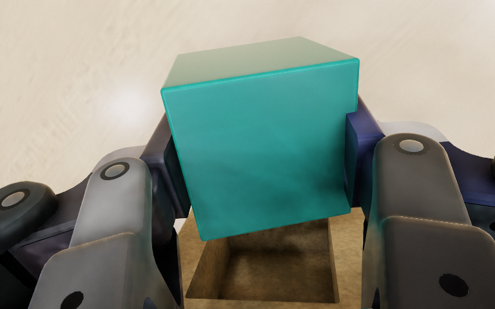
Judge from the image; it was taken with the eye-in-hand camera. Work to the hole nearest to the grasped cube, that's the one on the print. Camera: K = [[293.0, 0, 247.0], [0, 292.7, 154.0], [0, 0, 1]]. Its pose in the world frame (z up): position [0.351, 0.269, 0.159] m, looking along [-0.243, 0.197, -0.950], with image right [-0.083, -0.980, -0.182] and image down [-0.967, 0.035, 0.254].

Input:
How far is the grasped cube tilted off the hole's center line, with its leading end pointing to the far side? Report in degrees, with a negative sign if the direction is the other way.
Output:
4
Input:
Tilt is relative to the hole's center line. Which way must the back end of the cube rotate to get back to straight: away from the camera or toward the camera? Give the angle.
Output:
Away from the camera, 4°
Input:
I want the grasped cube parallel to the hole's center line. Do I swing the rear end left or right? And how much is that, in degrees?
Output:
2° left
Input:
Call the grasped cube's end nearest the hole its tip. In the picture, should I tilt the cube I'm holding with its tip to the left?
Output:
No
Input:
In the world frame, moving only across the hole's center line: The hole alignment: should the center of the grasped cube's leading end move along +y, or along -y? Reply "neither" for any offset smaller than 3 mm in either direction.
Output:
neither
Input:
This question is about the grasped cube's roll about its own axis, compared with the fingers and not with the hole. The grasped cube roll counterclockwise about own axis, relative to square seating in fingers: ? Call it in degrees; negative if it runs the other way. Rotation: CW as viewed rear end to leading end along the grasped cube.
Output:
10
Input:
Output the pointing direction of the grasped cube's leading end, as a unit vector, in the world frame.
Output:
[-0.97, 0.01, -0.26]
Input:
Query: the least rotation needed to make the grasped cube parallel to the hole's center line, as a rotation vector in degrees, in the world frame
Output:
[-1, 3, 2]
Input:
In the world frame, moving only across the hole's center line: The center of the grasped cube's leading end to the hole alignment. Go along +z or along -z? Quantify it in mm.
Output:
6.1 mm +z
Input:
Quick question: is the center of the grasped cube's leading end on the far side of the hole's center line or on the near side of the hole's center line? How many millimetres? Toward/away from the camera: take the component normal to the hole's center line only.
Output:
5.9 mm to the far side
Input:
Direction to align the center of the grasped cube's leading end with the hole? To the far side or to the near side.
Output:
Near side
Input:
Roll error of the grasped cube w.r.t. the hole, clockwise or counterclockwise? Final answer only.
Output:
Counterclockwise
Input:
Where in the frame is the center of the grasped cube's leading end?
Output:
(263, 185)
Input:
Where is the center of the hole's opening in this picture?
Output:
(266, 244)
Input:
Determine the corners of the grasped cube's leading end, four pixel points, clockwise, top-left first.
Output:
(201, 164), (305, 146), (352, 214), (201, 243)
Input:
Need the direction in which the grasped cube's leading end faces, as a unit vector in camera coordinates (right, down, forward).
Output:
[0.12, 0.87, 0.48]
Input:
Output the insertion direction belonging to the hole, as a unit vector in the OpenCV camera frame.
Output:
[0.15, 0.89, 0.42]
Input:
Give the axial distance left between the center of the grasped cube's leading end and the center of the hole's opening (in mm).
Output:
21.5
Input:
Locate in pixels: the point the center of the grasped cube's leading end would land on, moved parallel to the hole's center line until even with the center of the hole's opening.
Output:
(271, 232)
